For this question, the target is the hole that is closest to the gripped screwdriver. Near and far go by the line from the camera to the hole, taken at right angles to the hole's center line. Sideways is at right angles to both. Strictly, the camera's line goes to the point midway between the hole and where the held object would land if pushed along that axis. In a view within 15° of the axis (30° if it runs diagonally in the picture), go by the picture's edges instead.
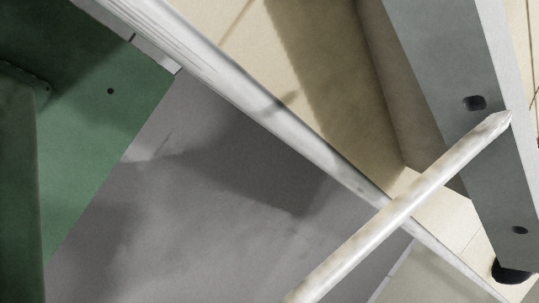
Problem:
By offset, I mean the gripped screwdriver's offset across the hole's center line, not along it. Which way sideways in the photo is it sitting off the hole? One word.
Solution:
right
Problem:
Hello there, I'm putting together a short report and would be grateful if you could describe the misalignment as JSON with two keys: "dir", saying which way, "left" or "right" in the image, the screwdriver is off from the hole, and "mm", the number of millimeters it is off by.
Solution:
{"dir": "right", "mm": 9.0}
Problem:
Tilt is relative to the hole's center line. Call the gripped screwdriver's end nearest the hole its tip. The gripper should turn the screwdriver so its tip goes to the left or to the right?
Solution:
So the tip goes to the left.
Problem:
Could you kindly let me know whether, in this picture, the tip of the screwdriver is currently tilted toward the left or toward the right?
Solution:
The tip is tilted toward the right.
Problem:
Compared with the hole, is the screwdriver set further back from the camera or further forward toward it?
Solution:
Further forward
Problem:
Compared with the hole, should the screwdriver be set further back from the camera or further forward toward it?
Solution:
Further back
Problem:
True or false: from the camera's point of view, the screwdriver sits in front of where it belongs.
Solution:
True
